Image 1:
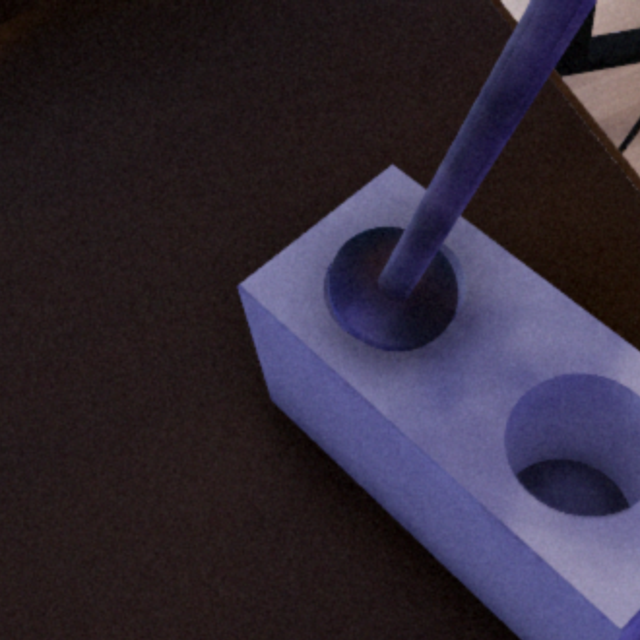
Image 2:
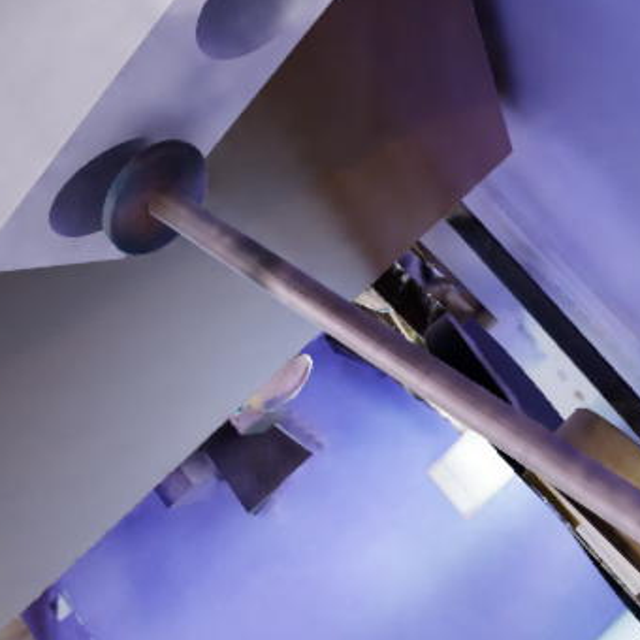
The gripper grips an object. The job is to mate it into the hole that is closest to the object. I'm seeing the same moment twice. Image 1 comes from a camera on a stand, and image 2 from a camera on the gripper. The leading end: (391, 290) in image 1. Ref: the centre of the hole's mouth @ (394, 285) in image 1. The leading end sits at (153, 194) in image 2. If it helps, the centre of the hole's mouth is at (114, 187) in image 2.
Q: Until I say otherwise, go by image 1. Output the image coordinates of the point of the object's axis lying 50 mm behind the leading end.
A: (508, 94)
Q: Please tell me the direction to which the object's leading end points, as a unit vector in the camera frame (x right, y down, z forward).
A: [-0.20, 0.34, 0.92]
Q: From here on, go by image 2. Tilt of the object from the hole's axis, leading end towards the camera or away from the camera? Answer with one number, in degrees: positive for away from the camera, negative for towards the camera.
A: 14
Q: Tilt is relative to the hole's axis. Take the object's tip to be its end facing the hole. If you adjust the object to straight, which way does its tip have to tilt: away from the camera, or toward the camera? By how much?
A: Toward the camera, 14 degrees
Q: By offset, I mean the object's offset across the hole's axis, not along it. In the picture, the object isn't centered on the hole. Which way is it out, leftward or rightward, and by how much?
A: Rightward, 3.7 mm
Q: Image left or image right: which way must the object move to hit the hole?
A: Image left
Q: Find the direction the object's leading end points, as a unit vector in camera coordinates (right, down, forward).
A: [-0.80, -0.41, 0.45]
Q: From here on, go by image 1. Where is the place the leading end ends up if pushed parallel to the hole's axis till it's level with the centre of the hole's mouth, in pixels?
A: (393, 307)
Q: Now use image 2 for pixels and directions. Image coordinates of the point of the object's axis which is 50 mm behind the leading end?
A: (414, 366)
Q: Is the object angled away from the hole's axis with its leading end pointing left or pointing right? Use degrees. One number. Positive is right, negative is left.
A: -13
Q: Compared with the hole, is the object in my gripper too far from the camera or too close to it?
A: It's too far from the camera.
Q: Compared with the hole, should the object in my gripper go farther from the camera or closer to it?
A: It should go closer to the camera.
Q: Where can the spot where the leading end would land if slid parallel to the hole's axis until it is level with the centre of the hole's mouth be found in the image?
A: (137, 174)
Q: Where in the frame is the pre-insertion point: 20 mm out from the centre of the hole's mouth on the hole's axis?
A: (191, 284)
